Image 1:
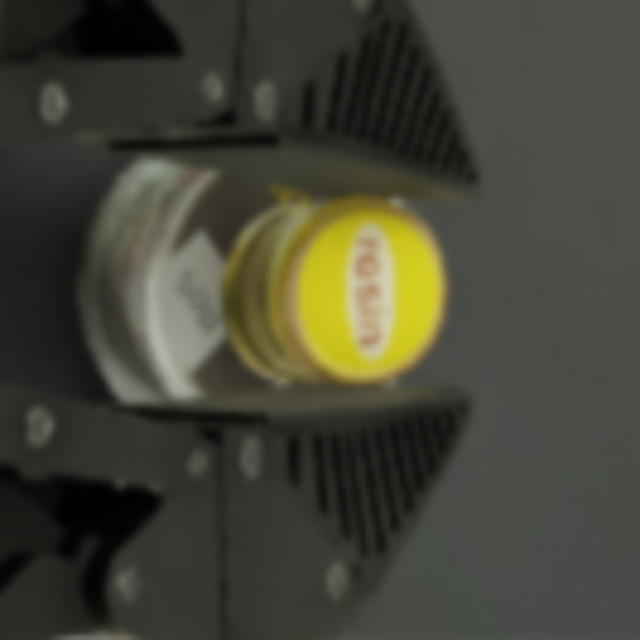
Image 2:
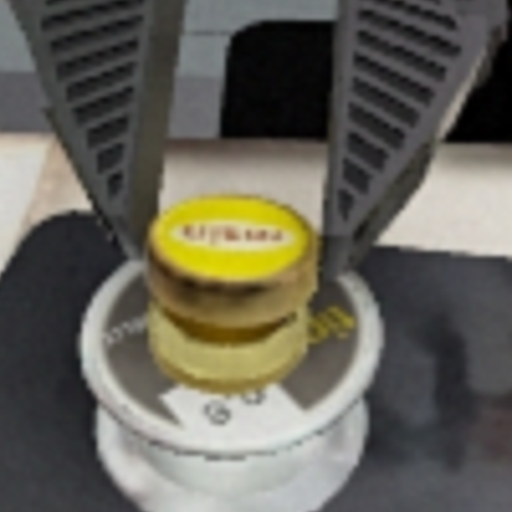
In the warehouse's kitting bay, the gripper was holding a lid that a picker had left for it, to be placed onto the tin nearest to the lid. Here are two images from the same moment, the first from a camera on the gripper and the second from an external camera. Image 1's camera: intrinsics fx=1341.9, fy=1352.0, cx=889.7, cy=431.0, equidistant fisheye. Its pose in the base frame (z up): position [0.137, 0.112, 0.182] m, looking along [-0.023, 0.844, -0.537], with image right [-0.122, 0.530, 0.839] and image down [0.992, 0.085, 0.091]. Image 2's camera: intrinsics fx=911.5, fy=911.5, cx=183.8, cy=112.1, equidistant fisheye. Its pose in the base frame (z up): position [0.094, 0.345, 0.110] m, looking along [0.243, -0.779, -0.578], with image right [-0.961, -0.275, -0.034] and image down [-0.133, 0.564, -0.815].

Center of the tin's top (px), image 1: (328, 294)
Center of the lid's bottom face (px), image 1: (349, 291)
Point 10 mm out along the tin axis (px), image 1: (362, 295)
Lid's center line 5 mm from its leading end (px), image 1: (361, 291)
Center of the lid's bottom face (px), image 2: (231, 273)
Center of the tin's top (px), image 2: (228, 293)
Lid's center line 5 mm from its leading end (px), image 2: (232, 249)
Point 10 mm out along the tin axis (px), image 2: (228, 253)
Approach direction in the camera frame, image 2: [0.03, 0.82, 0.58]
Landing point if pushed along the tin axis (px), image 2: (231, 295)
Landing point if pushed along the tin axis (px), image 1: (330, 291)
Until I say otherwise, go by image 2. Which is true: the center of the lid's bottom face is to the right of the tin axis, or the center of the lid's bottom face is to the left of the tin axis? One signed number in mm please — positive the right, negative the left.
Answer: 0.5
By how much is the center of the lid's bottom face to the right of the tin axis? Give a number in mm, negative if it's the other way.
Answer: 0.5
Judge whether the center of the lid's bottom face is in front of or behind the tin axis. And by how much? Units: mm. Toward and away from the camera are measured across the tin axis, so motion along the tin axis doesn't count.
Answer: In front, 0.4 mm
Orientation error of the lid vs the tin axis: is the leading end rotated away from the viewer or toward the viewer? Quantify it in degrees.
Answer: Toward, 10 degrees
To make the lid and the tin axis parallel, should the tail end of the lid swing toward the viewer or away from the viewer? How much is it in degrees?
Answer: Toward, 10 degrees
